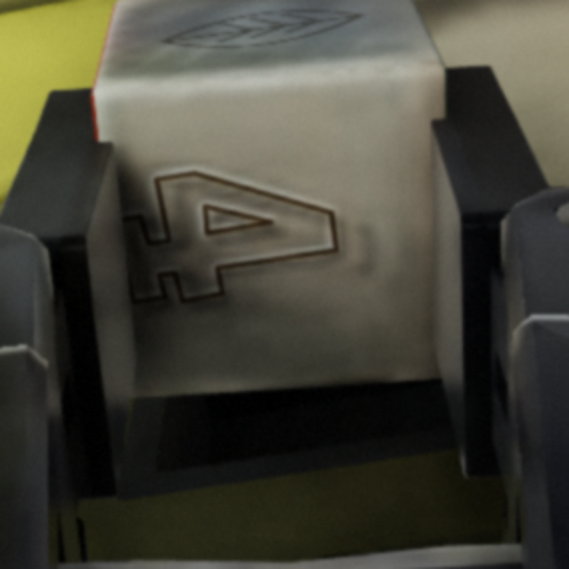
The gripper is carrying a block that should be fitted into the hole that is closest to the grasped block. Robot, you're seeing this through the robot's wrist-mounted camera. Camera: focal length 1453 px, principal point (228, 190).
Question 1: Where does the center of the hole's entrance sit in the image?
(322, 355)

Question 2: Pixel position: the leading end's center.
(279, 317)

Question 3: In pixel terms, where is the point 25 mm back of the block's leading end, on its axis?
(264, 76)

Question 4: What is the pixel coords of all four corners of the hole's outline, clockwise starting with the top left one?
(182, 306), (465, 255), (500, 418), (153, 474)

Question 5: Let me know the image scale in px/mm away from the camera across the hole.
4.9

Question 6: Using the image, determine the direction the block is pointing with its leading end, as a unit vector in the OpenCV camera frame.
[0.07, 0.93, 0.37]

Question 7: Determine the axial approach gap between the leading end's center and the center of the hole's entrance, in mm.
6.6 mm

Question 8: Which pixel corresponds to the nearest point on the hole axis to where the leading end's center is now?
(309, 299)

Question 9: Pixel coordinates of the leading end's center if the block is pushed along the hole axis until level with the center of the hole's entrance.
(293, 374)

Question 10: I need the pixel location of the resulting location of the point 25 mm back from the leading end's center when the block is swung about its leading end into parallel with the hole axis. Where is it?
(223, 83)

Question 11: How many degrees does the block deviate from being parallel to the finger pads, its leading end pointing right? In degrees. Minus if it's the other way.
0

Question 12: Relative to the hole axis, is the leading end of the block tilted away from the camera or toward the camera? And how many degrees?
toward, 1°

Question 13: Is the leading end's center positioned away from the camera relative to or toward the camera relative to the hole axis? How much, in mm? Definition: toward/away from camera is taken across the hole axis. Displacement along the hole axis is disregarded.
toward, 2.3 mm

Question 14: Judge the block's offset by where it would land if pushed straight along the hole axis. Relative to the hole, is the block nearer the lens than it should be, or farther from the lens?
Nearer

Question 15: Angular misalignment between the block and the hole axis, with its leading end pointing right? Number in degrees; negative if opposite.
-9

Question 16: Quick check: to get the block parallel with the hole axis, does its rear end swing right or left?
left

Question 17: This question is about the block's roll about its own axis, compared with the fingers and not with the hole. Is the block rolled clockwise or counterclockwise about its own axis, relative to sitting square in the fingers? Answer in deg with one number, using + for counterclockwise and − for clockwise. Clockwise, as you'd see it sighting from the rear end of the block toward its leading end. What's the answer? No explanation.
1

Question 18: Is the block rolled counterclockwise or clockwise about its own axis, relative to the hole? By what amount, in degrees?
counterclockwise, 4°

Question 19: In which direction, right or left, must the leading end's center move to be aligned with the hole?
right
